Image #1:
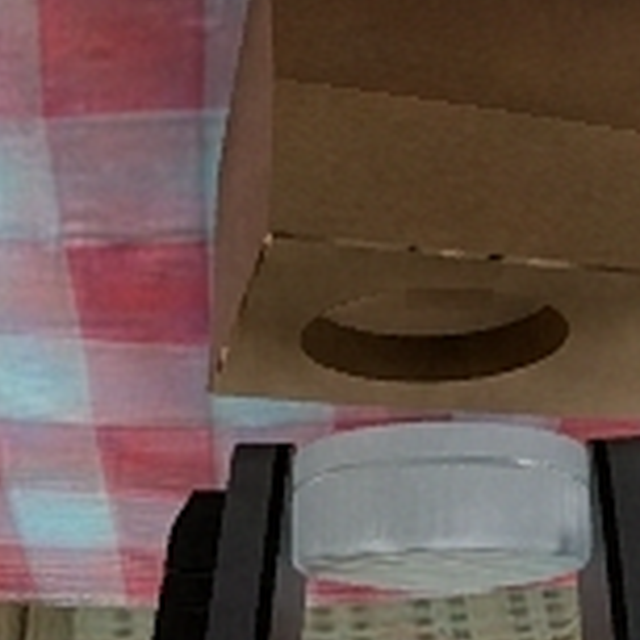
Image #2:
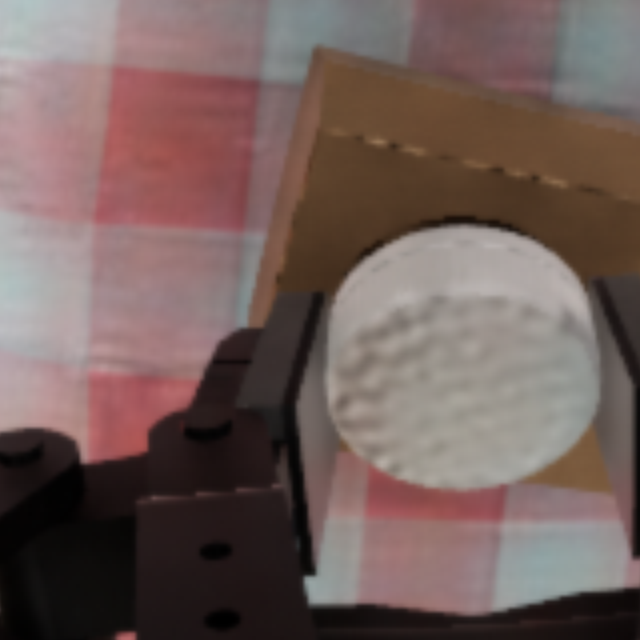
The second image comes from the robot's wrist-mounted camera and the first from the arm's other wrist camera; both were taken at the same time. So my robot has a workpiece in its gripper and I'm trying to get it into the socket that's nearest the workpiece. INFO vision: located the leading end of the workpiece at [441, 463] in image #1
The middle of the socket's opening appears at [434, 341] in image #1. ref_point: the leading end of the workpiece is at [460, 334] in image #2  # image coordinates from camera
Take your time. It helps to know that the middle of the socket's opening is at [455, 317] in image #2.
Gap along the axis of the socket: 20.9 mm
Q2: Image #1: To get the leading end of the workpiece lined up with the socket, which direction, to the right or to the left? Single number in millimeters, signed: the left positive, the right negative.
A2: 0.3
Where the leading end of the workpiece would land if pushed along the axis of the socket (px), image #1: [435, 304]
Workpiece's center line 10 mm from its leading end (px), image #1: [441, 544]
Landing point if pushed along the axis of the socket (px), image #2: [453, 245]
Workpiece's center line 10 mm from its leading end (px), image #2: [463, 381]
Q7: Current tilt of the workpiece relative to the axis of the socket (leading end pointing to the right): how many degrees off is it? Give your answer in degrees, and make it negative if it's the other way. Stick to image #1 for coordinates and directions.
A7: 1
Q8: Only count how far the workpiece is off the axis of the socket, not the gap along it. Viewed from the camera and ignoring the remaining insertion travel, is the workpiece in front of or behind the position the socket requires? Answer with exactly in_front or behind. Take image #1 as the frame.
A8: in_front
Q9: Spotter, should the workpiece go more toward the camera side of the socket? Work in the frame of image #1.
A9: No
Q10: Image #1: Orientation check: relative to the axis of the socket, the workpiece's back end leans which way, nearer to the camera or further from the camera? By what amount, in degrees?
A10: 2° nearer
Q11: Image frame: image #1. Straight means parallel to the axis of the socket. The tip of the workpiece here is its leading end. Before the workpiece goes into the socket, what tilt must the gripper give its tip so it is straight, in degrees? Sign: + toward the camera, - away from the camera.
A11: +2°
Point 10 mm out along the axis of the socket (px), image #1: [437, 409]
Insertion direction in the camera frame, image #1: [0.01, -0.89, 0.45]
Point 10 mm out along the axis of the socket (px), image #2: [458, 359]
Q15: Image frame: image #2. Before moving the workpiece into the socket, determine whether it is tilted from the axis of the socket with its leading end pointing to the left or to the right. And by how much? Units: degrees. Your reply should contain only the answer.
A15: 1° right
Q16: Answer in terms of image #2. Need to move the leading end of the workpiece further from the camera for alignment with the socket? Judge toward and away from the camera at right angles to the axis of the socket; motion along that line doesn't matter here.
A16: Yes
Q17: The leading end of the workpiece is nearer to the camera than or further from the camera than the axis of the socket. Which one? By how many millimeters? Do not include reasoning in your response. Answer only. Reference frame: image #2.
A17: 14.0 mm nearer
